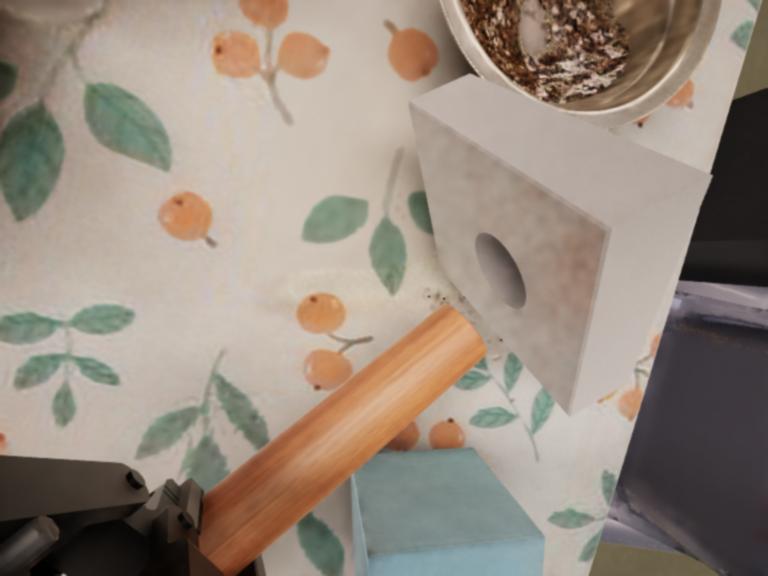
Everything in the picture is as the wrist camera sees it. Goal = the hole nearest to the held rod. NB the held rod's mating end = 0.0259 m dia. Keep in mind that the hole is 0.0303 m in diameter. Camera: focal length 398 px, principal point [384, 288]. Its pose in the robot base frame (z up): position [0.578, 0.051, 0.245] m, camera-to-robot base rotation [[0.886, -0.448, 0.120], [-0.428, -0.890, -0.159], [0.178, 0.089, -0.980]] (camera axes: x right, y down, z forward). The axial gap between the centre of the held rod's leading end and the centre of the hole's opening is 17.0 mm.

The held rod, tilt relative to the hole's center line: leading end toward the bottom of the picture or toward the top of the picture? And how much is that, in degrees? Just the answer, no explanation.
11° up

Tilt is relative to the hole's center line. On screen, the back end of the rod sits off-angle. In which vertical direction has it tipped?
Down

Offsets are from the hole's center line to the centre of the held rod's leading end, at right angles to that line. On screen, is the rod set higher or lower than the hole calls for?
lower

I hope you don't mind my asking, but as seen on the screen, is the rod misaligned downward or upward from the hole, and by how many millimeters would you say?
Downward, 12.9 mm

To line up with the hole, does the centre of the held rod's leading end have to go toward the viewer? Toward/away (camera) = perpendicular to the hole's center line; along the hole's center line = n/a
yes

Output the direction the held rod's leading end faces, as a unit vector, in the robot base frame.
[0.98, 0.18, -0.06]

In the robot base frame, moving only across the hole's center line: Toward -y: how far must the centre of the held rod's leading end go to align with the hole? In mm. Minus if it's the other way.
-17.3

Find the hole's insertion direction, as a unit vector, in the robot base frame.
[1.00, 0.00, 0.00]

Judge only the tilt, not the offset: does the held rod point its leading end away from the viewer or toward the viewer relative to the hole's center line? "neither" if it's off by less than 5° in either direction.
neither

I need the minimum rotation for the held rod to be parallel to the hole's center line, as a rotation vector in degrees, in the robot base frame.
[0, -4, -11]
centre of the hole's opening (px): [499, 271]
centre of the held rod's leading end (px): [464, 329]
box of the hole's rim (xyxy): [475, 232, 526, 309]
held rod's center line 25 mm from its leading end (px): [415, 370]
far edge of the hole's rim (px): [486, 279]
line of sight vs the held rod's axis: 76°
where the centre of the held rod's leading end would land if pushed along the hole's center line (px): [501, 309]
